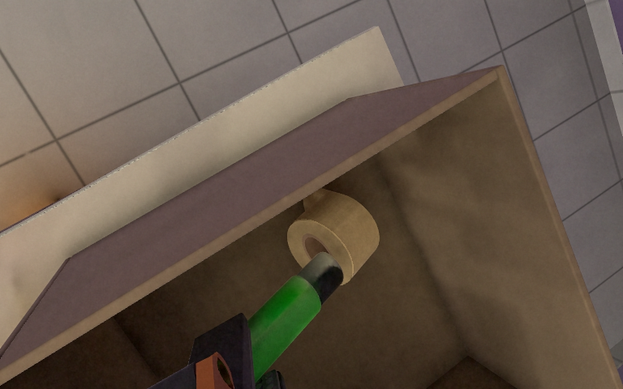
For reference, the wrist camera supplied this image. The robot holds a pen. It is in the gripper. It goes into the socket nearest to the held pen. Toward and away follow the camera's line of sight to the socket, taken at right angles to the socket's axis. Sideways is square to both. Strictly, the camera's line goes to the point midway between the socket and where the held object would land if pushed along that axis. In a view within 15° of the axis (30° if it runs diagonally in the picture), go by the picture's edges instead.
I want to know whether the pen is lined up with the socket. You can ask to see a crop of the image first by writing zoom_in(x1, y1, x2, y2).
zoom_in(220, 159, 450, 389)
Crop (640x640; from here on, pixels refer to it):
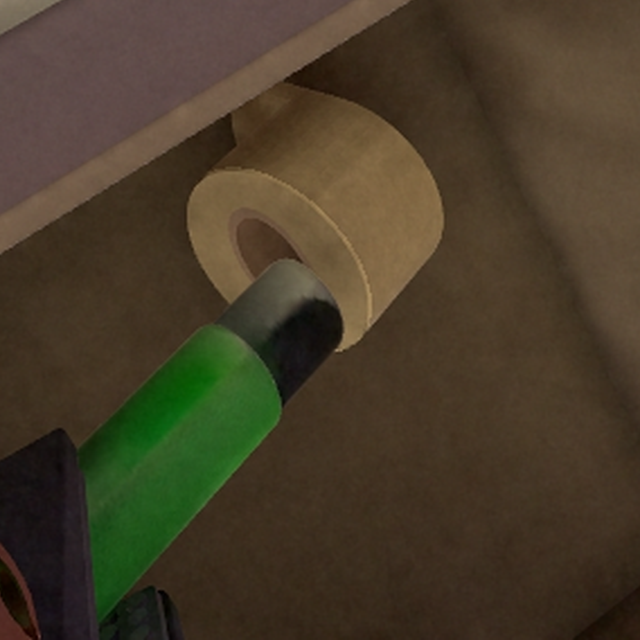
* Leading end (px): (312, 298)
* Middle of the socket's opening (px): (273, 263)
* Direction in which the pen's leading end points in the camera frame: [0.60, -0.50, 0.62]
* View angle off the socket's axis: 55.1°
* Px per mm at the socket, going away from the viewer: 3.0
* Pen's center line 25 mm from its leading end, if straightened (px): (225, 393)
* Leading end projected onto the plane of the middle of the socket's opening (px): (354, 251)
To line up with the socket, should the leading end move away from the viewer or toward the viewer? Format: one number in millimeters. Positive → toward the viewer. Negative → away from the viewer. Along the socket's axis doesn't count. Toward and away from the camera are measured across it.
-20.3
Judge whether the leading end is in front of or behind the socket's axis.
In front
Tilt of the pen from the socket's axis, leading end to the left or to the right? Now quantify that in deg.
Right, 1.0°
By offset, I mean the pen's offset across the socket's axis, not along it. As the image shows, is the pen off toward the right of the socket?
Yes
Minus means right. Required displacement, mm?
9.3 mm
